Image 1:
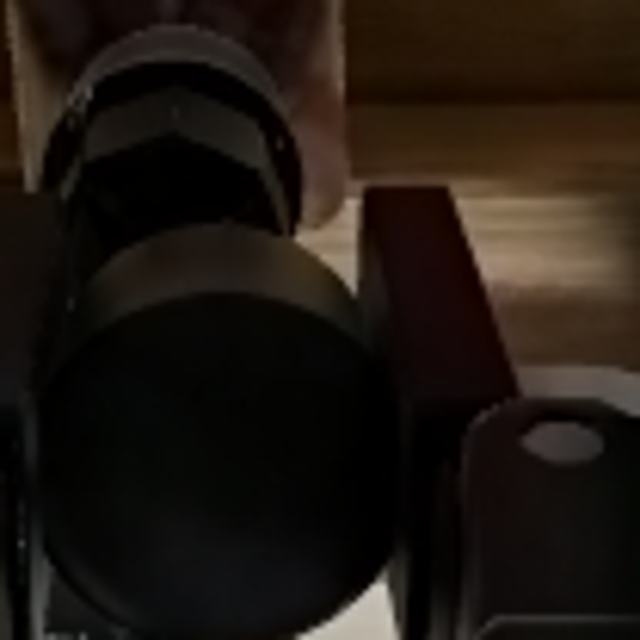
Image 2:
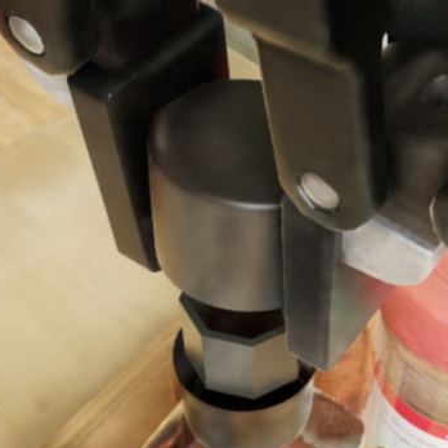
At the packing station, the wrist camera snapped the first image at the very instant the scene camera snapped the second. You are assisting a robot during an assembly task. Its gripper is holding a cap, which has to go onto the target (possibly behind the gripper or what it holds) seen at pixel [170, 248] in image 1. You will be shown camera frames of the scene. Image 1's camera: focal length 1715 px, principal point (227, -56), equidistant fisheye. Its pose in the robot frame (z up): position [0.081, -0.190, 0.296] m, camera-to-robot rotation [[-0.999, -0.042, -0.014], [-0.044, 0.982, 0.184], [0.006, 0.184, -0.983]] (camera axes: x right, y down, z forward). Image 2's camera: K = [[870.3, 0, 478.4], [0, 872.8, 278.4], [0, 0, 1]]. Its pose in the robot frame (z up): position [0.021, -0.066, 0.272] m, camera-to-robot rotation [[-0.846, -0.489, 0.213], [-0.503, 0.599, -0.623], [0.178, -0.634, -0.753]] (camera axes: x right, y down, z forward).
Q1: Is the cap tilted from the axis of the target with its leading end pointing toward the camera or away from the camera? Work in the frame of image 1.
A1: away
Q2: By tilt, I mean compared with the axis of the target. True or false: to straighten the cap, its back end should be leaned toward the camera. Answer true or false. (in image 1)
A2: false
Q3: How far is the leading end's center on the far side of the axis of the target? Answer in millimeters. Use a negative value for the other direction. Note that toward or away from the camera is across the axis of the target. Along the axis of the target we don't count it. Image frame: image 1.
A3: 4.0
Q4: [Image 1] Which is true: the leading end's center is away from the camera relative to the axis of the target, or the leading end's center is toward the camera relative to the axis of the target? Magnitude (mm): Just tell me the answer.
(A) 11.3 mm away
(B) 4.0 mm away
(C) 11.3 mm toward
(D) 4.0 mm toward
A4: B
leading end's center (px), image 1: (216, 383)
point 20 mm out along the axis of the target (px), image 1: (163, 340)
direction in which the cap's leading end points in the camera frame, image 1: [-0.01, -0.10, 1.00]
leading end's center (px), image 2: (249, 245)
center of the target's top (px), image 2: (247, 294)
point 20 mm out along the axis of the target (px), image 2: (244, 211)
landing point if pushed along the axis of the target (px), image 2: (251, 321)
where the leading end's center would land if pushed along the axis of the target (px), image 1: (216, 292)
